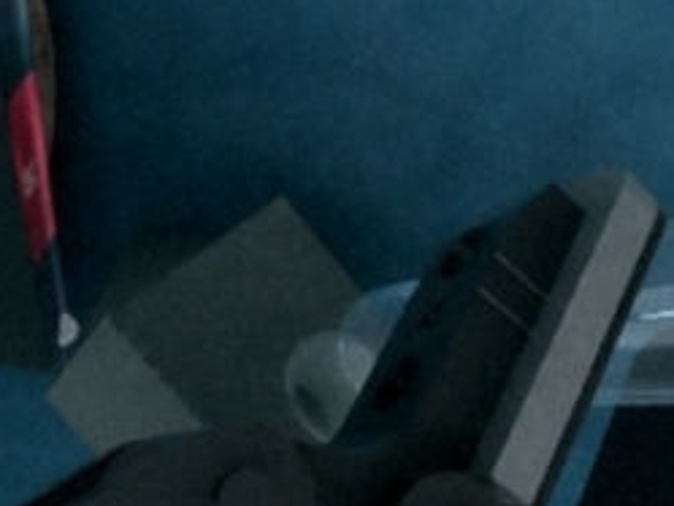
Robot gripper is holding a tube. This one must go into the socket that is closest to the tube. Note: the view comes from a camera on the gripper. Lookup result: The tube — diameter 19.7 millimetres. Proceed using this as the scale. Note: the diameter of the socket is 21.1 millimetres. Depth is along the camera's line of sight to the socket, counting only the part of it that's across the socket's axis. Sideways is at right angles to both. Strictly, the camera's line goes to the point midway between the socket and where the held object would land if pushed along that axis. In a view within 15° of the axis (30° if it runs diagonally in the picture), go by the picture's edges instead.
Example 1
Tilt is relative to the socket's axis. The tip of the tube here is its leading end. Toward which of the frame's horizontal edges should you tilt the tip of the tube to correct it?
Toward the bottom edge

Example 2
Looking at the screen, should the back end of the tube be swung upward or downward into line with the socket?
upward
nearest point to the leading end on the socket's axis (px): [404, 346]
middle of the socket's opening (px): [342, 389]

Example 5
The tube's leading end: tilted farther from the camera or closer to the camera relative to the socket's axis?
farther

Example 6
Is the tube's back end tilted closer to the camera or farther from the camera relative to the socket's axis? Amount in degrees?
closer, 14°
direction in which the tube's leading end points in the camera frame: [-0.46, 0.01, 0.89]
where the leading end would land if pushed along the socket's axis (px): [328, 390]
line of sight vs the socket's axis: 36°
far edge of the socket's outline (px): [378, 363]
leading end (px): [389, 347]

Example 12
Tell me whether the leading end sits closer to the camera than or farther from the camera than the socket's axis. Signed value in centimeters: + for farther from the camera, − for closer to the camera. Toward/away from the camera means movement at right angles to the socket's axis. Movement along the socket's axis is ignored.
-0.27

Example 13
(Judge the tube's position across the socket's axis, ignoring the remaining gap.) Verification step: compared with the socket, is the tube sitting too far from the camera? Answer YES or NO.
NO
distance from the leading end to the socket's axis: 0.30 cm
